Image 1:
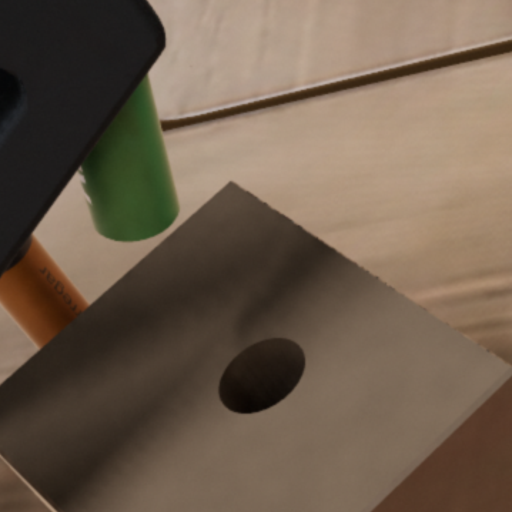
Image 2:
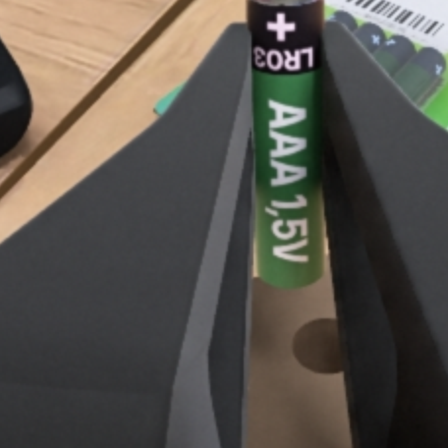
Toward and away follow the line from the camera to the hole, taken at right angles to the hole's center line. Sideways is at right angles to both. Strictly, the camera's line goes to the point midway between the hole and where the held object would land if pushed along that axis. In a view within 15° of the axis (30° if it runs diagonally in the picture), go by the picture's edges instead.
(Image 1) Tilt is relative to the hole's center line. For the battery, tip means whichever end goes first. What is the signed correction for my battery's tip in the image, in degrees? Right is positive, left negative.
18°
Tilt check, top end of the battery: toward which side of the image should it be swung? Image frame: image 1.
Left
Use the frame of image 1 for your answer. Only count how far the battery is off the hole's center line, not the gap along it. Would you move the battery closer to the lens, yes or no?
Yes
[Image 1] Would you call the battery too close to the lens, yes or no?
No
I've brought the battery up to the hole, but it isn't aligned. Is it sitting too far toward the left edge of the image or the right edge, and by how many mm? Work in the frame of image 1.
The left edge, 1 mm
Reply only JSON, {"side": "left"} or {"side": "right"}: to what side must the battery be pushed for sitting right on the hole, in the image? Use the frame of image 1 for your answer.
{"side": "right"}
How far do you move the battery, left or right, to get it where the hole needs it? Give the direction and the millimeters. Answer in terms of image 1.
1 mm right
